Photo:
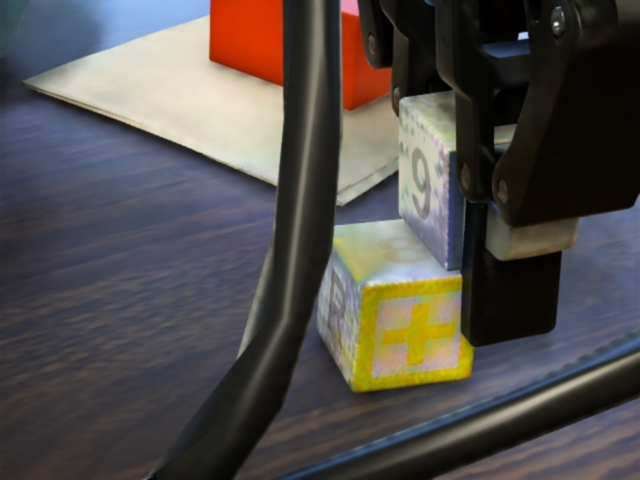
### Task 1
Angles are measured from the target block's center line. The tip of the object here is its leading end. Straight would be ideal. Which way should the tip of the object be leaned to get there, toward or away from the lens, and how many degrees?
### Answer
Toward the lens, 2°

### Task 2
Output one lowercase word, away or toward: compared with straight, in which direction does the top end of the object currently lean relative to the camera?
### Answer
toward

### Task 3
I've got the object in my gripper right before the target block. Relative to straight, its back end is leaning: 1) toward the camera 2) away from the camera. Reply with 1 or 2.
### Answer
1

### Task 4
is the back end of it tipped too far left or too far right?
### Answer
left

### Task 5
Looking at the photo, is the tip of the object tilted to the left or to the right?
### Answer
To the right.

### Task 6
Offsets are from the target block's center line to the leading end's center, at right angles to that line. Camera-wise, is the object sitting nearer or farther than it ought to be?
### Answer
farther

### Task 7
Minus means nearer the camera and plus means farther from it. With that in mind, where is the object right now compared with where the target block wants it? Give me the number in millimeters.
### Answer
+8.2 mm

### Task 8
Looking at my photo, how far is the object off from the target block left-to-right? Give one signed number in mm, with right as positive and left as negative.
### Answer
+17.4 mm

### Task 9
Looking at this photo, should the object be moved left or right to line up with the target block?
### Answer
It should be moved left.
